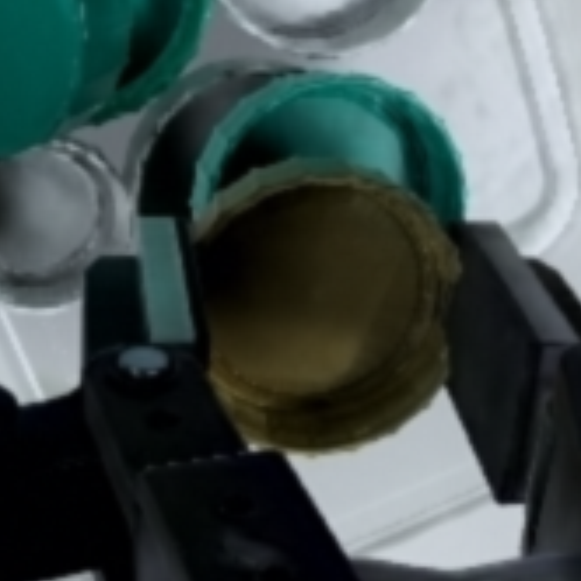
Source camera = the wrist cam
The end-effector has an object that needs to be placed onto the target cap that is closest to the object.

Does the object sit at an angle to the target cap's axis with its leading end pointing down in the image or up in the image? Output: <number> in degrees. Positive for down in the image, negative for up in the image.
-3
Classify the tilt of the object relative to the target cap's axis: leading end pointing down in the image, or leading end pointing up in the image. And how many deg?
3 degrees up
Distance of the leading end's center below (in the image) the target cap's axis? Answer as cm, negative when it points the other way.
+0.82
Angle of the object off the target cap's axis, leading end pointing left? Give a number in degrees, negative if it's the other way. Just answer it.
-7
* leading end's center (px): (308, 290)
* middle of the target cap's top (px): (341, 218)
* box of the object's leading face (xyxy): [167, 153, 445, 417]
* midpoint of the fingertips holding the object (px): (309, 289)
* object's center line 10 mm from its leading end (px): (320, 318)
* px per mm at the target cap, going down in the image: 6.7
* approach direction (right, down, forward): [-0.10, -0.32, 0.94]
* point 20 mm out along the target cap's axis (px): (388, 260)
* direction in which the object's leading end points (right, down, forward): [0.03, -0.37, 0.93]
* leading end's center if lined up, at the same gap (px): (357, 232)
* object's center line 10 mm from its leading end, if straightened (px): (330, 315)
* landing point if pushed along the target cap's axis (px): (294, 274)
